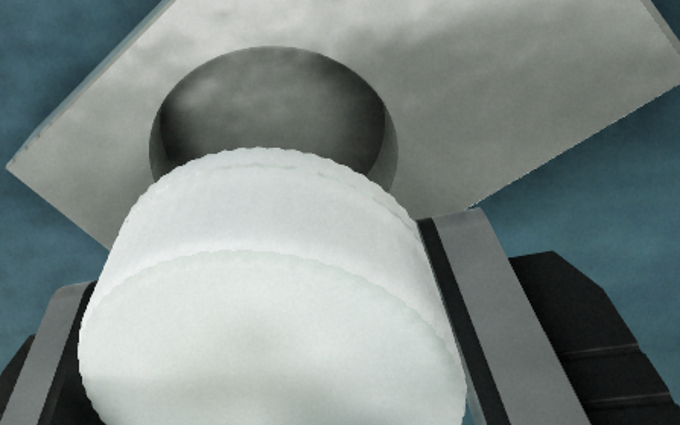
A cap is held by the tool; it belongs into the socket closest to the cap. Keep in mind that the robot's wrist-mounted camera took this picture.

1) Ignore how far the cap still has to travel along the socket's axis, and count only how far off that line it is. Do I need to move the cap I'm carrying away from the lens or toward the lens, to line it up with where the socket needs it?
I need to move it toward the lens.
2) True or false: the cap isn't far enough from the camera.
False
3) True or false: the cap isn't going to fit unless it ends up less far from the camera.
True
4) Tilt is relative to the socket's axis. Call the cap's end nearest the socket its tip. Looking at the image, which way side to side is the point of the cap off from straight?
Right
